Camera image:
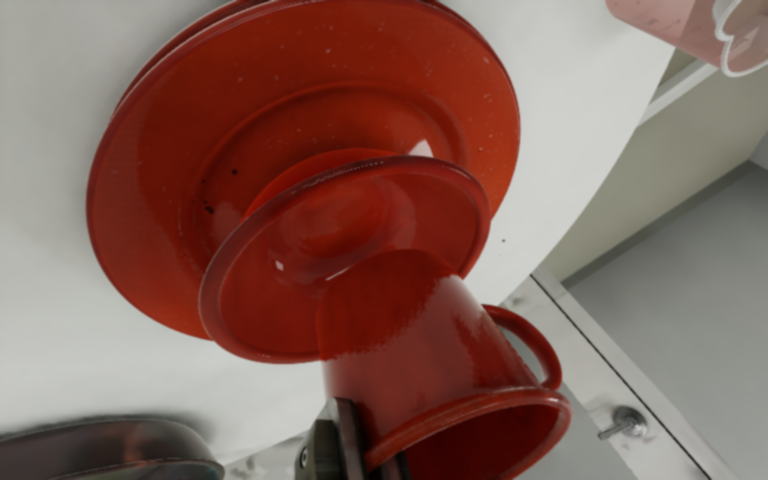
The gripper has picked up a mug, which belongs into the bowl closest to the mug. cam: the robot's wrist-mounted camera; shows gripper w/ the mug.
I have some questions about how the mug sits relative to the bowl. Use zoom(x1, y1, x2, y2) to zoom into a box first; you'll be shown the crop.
zoom(170, 0, 640, 470)
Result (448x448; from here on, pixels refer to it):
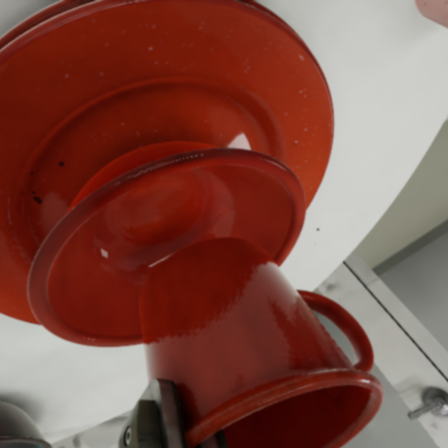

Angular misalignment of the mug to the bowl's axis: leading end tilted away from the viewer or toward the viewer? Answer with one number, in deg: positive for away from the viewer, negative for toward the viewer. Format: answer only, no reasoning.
13

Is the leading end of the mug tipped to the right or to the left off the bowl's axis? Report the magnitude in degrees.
3 degrees right

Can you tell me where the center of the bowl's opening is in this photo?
(187, 271)

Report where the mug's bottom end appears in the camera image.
(208, 291)

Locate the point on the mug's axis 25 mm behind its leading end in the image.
(223, 326)

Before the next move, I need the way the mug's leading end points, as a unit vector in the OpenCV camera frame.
[-0.28, -0.57, 0.77]

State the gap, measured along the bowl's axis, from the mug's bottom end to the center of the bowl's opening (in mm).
17.2

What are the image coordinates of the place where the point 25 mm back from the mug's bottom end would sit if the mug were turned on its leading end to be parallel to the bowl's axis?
(228, 330)

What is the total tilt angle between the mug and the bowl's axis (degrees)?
14
